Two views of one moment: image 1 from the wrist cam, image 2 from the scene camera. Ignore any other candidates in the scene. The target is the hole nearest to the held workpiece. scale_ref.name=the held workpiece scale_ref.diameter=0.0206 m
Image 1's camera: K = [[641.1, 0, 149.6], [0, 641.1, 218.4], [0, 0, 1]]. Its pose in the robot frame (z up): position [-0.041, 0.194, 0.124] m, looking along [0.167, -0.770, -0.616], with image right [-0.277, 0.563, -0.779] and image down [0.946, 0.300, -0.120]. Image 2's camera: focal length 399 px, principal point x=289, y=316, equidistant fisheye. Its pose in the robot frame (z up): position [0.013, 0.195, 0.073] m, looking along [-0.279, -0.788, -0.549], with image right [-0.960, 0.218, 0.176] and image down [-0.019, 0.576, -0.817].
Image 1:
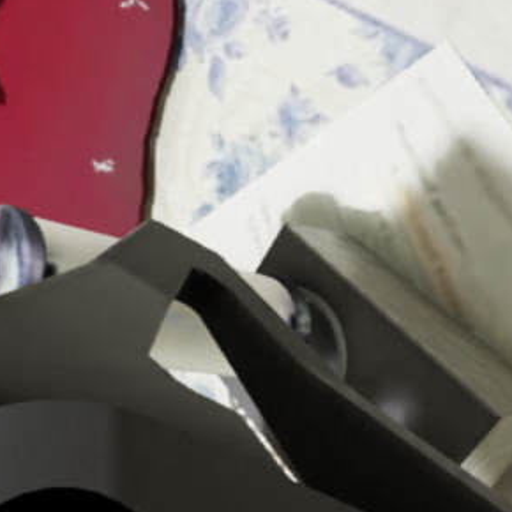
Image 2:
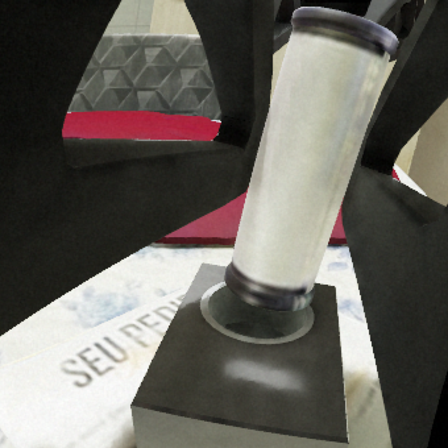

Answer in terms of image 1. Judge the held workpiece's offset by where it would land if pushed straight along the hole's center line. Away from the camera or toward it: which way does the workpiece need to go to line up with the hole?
toward
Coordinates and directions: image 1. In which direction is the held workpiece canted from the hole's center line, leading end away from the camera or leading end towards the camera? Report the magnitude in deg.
Away, 1.5°
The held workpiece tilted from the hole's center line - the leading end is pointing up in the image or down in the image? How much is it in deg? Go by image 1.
Down, 5.6°
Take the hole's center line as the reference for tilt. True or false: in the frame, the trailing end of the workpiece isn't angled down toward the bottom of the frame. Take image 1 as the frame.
True
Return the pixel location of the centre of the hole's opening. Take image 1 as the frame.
x=288, y=352
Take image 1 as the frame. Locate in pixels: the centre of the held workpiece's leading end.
x=267, y=328
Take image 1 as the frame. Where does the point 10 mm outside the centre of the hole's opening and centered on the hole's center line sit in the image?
x=252, y=353
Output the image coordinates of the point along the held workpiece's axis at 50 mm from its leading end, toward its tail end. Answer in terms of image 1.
x=42, y=288
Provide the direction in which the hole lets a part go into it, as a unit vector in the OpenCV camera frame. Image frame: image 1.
[0.78, 0.12, 0.62]
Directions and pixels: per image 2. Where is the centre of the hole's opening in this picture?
x=257, y=307
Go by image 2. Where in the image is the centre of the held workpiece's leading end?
x=268, y=287
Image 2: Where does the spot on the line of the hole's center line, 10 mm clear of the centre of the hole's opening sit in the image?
x=264, y=267
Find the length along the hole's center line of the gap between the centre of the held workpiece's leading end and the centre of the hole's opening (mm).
2.4 mm
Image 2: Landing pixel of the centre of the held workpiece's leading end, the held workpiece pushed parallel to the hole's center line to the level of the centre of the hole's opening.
x=266, y=296
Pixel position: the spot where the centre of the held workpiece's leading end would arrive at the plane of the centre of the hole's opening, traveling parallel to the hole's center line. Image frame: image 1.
x=276, y=328
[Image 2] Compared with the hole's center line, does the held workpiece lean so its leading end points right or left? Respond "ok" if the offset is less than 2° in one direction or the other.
Left
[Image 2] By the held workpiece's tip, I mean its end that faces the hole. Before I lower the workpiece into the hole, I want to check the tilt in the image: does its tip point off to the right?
No
